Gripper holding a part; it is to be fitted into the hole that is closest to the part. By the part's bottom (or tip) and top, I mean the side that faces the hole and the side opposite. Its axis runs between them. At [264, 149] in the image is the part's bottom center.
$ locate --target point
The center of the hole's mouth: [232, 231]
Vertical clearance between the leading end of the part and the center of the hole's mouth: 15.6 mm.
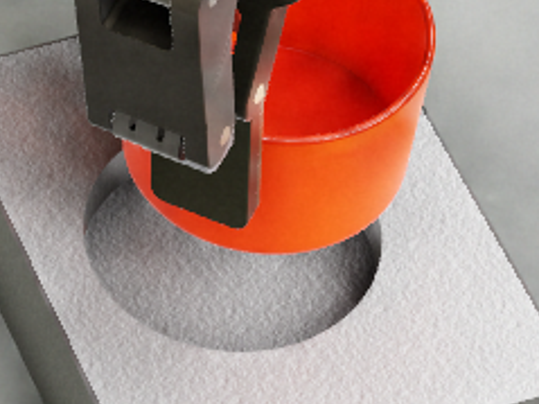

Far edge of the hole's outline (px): [247, 118]
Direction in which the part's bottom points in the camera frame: [-0.08, 0.64, 0.76]
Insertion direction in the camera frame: [-0.09, 0.63, 0.78]
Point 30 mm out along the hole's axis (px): [243, 141]
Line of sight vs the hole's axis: 39°
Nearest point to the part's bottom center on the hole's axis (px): [238, 185]
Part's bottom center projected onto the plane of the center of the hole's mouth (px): [258, 196]
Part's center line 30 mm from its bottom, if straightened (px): [276, 57]
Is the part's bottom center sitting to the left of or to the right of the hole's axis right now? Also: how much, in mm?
Right, 4.6 mm
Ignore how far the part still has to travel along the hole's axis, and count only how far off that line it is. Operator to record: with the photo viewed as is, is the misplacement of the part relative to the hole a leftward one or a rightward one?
Rightward
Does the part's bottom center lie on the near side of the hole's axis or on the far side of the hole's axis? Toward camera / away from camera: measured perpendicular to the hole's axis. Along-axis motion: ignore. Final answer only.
Far side
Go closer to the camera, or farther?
Closer.
